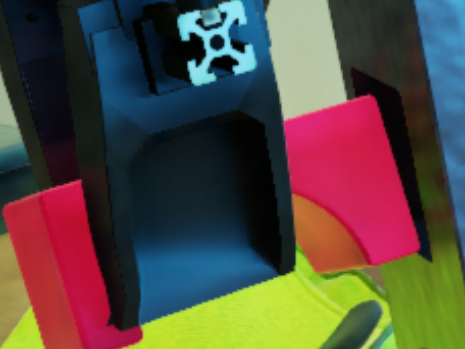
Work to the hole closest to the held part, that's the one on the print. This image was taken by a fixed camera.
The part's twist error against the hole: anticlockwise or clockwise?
The twist error is anticlockwise.

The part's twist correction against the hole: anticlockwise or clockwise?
The twist correction is clockwise.

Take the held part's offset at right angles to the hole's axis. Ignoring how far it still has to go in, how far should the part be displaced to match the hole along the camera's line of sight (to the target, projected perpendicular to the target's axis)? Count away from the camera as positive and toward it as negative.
-3 mm

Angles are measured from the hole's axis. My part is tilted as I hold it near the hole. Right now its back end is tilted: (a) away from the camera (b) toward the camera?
b

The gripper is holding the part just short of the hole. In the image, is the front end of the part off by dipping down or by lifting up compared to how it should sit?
up

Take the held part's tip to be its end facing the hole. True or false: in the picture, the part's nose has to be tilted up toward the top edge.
False

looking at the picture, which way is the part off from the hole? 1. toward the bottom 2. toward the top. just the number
1

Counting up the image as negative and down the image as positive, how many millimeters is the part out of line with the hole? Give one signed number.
+2 mm

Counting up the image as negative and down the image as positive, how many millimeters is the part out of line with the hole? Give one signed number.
+2 mm

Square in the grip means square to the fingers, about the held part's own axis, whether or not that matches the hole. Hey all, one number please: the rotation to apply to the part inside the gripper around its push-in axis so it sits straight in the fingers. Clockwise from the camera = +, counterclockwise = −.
13°
